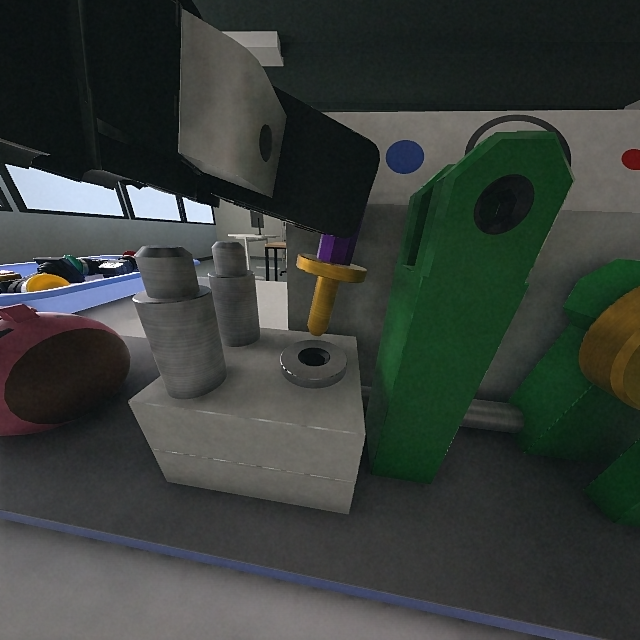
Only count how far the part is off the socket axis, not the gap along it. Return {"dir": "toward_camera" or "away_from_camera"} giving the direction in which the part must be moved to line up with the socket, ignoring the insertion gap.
{"dir": "toward_camera"}

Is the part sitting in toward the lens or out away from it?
out

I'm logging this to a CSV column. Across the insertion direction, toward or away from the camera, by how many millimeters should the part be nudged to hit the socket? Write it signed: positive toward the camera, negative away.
4.5

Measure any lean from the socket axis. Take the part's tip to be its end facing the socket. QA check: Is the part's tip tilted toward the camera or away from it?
The tip is tilted 2° toward the camera.

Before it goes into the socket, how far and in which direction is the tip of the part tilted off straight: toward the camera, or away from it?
2° toward the camera

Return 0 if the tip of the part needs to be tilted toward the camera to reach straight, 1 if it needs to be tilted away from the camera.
1

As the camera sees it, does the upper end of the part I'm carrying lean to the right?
Yes

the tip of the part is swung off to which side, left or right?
left

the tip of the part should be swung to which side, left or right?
right
